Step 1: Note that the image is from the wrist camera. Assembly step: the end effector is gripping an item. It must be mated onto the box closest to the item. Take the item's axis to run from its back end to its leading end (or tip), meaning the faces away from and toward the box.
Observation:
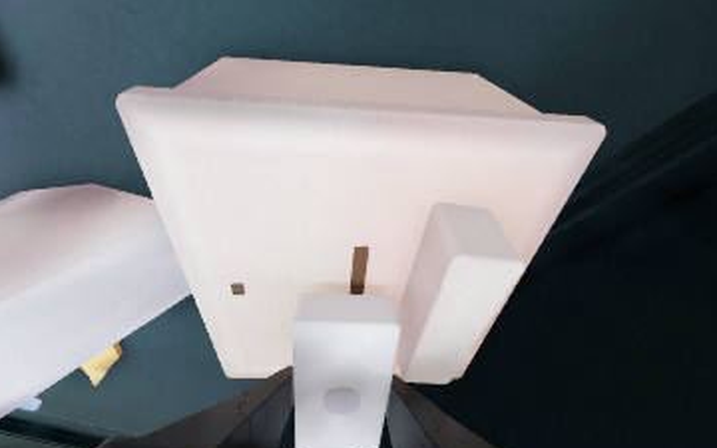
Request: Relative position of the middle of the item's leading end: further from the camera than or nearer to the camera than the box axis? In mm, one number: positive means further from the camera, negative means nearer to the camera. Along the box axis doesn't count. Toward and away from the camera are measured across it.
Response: 26
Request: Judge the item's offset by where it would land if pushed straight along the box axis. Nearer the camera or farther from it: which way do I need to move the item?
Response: Nearer the camera.
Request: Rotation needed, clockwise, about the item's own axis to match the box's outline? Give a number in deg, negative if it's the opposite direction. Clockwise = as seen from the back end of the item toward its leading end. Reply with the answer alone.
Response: -0.3
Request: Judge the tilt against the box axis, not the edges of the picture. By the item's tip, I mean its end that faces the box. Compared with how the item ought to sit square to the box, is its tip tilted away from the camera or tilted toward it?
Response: Away from the camera
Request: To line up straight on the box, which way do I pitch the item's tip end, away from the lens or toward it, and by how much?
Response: Toward the lens, 13.5°
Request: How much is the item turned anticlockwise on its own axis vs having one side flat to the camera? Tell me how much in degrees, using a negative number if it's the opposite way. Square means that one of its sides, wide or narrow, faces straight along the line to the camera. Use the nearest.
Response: -4.0
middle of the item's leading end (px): (340, 362)
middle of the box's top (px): (354, 292)
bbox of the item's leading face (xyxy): [297, 290, 393, 416]
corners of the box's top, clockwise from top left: (109, 92), (616, 121), (460, 379), (222, 378)
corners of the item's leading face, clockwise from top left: (297, 290), (393, 294), (373, 416), (300, 415)
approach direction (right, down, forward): [-0.03, -0.69, 0.72]
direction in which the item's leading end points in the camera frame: [-0.03, -0.50, 0.86]
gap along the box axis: 20 mm
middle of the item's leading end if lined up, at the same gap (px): (356, 326)
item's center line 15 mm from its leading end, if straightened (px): (341, 391)
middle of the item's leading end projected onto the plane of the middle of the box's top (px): (340, 328)
